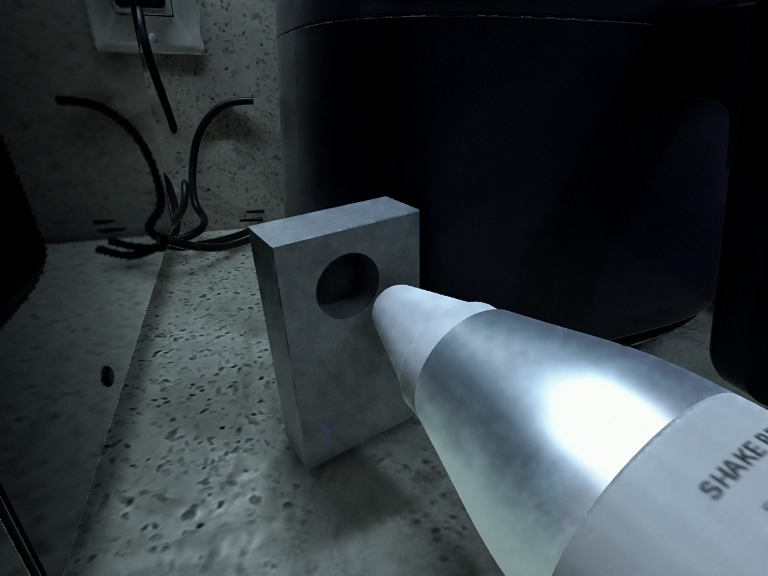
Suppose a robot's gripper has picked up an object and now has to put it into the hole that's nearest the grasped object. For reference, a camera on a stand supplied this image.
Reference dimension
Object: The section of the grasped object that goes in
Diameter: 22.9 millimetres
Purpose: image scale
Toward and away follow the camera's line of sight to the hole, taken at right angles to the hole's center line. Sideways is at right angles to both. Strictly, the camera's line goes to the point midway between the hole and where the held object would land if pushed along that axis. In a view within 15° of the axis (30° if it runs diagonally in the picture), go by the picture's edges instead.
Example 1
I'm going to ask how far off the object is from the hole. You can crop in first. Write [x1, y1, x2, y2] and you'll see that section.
[160, 166, 570, 576]
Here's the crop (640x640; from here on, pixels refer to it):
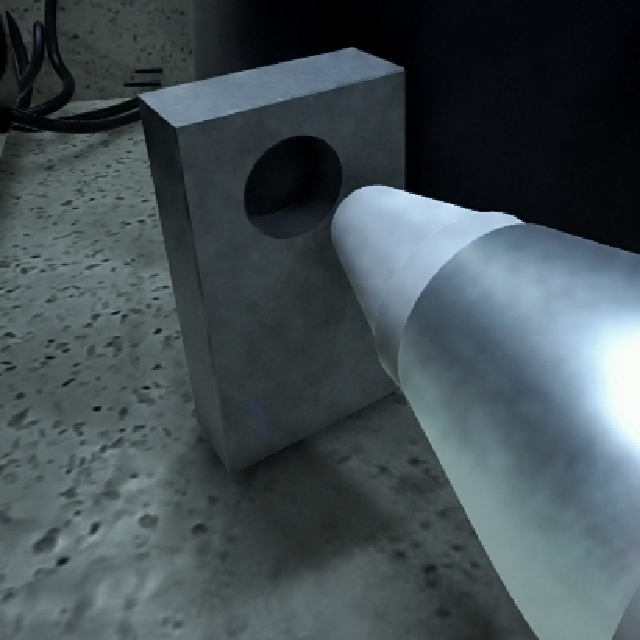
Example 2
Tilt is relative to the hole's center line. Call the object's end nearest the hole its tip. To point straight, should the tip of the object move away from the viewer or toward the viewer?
toward
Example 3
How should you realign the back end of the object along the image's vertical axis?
Tilt it up
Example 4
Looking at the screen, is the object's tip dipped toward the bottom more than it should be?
No
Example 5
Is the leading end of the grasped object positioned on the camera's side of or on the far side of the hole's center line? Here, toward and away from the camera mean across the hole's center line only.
far side
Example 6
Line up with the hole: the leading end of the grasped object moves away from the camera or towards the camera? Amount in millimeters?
towards, 15.5 mm
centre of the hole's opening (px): (294, 188)
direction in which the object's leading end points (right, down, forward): [-0.48, -0.38, 0.79]
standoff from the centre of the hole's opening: 5.8 mm
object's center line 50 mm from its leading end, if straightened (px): (528, 339)
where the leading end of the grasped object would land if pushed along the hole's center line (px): (347, 208)
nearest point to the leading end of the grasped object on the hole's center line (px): (308, 198)
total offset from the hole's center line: 15.9 mm
